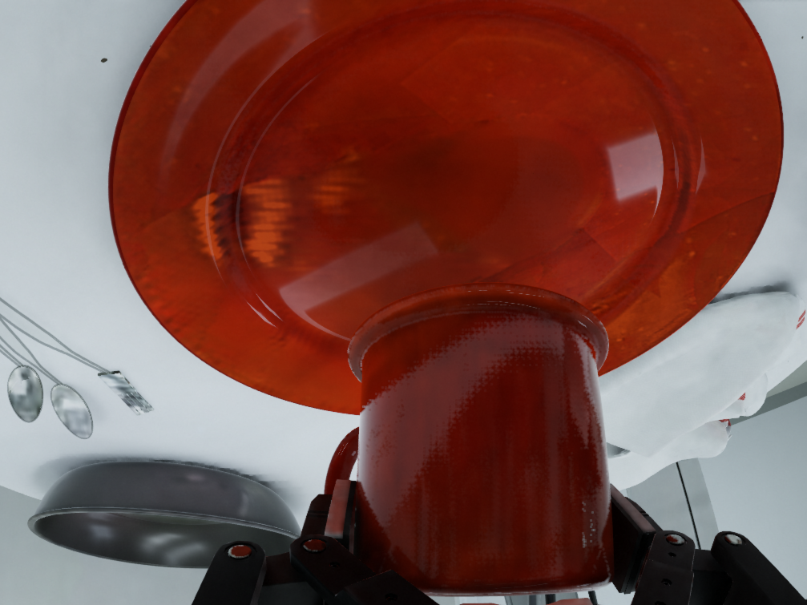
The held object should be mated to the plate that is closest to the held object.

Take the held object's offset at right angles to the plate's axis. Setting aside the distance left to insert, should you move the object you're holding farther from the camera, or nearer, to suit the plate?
Nearer
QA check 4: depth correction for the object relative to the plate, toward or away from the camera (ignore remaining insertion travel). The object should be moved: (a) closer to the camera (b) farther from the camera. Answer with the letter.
a
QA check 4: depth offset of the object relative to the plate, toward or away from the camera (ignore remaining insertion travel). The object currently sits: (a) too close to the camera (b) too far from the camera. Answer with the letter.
b
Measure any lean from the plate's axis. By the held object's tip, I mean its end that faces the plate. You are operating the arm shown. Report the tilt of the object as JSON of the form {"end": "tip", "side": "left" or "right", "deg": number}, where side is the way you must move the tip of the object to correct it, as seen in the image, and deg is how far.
{"end": "tip", "side": "left", "deg": 9}
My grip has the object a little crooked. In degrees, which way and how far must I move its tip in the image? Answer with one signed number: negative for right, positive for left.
9°
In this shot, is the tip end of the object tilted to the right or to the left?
It's tilted to the right.
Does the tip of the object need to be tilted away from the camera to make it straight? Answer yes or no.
yes
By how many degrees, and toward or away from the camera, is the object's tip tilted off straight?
2 degrees, toward the camera.
